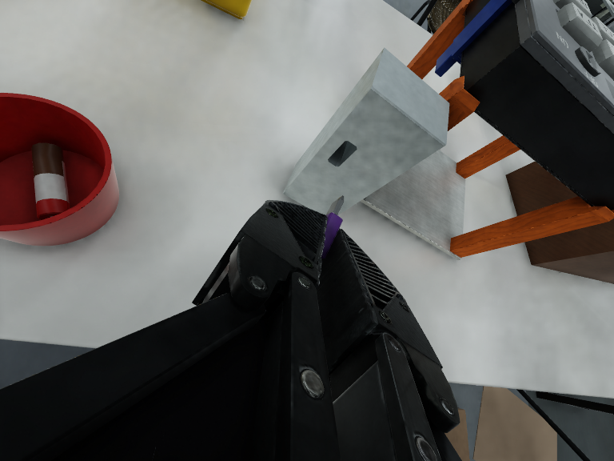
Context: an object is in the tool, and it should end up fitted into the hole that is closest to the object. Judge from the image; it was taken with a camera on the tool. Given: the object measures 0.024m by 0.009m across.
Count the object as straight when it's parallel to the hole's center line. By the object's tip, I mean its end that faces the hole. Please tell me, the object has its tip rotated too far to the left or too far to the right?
Too far to the right.
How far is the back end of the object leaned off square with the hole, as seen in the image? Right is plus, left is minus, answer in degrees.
-8°
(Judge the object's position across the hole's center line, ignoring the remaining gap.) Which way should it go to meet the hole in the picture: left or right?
Left
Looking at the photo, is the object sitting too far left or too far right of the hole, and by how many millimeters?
Too far right, 7.9 mm
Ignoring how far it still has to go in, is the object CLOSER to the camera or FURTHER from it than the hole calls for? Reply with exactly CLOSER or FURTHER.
FURTHER
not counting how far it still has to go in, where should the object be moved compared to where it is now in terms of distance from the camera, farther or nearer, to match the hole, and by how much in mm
nearer, 2.4 mm
